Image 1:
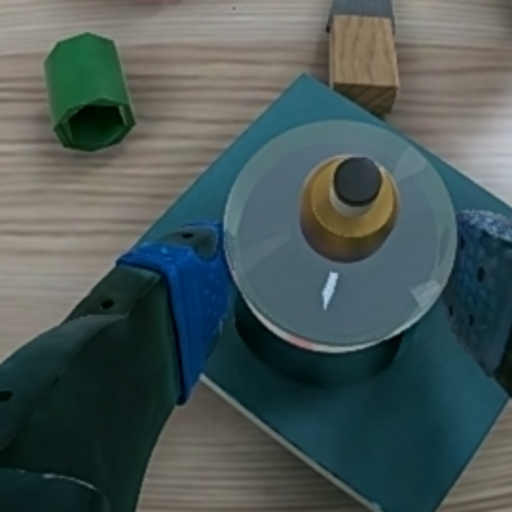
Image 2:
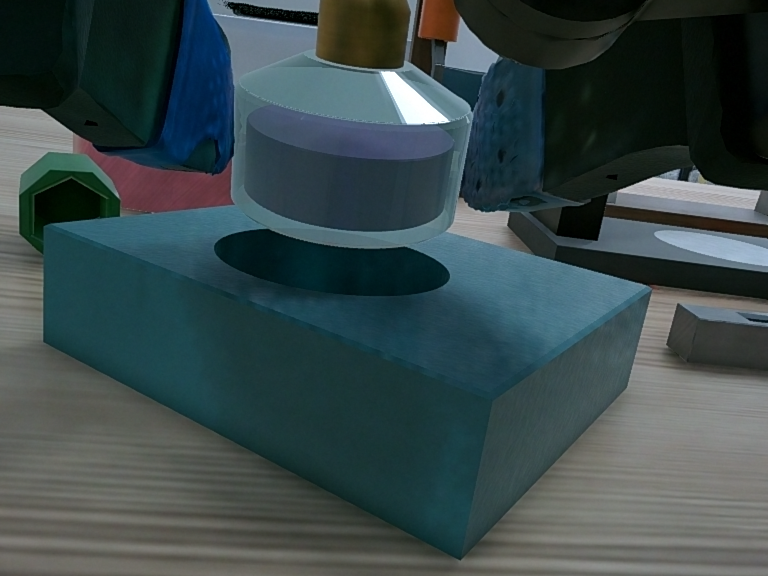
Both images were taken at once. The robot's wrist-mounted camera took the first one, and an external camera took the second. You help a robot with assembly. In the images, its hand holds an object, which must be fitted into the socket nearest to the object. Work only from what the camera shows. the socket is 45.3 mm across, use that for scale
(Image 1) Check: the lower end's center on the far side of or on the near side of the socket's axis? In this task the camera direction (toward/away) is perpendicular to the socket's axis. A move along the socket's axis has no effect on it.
far side
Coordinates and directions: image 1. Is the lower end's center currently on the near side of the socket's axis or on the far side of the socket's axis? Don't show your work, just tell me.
far side
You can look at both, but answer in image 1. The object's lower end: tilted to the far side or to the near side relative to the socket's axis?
far side
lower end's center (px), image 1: x=333, y=251
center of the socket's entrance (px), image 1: x=326, y=289
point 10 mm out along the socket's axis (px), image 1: x=330, y=274
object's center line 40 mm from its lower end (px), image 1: x=352, y=195
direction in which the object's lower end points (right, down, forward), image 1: [0.01, 0.29, 0.96]
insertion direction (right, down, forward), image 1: [-0.01, 0.44, 0.90]
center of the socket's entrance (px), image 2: x=333, y=257
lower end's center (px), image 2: x=343, y=204
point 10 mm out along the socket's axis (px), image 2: x=340, y=207
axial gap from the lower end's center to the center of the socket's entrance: 1.0 cm
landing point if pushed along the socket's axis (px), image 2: x=338, y=251
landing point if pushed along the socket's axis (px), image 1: x=330, y=267
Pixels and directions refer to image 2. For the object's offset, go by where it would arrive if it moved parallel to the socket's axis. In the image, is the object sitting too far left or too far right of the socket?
Right
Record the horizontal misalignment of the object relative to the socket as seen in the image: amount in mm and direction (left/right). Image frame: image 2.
1 mm right
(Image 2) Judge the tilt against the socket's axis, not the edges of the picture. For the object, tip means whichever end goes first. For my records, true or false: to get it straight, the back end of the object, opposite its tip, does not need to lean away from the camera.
False
